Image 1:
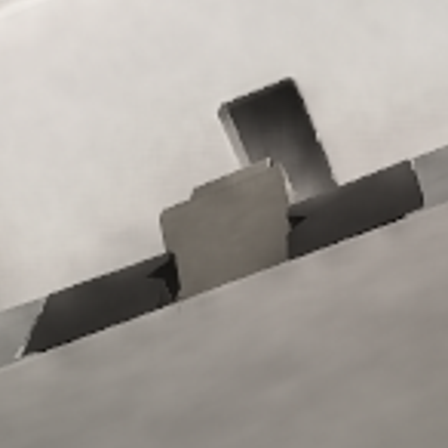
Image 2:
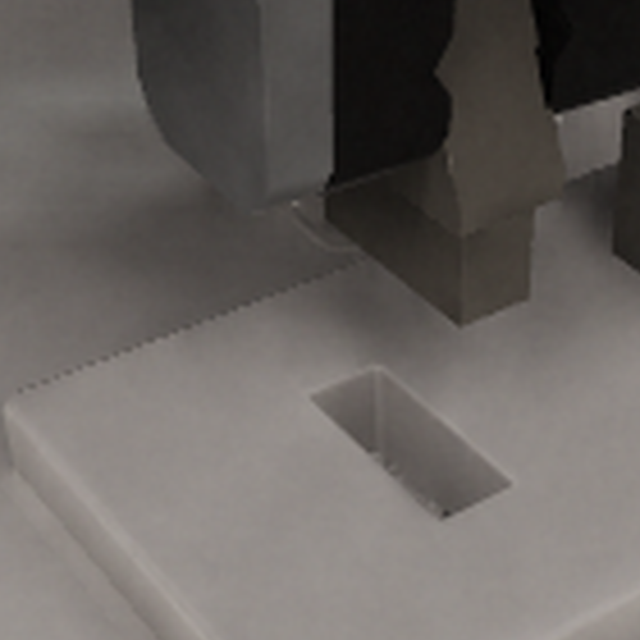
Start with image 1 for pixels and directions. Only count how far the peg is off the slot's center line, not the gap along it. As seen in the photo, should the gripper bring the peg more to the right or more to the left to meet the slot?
It should bring it more to the right.

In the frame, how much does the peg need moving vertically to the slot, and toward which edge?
3.0 mm, toward the top edge

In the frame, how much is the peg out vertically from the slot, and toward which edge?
3.0 mm, toward the bottom edge

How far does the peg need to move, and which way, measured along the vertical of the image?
3.0 mm toward the top
